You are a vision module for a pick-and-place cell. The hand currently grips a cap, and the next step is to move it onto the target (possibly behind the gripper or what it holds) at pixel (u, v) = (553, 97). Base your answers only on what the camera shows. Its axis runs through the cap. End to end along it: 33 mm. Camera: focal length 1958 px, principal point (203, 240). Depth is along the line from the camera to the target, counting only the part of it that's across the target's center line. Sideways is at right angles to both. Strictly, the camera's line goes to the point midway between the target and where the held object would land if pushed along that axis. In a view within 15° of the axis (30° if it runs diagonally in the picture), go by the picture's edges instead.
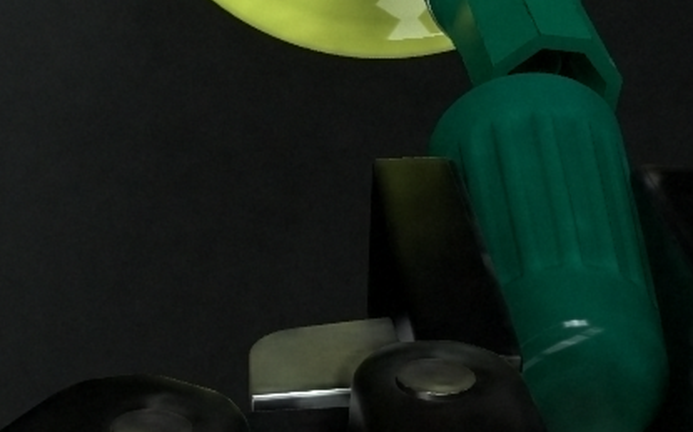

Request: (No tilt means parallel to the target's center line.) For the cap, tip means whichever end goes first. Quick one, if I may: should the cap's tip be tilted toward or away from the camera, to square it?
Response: Away
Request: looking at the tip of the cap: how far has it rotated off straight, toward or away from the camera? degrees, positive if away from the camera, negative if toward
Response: -9.7°
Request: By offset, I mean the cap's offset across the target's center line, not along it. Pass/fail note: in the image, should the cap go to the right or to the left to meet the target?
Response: To the right
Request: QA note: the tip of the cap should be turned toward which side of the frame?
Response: Left
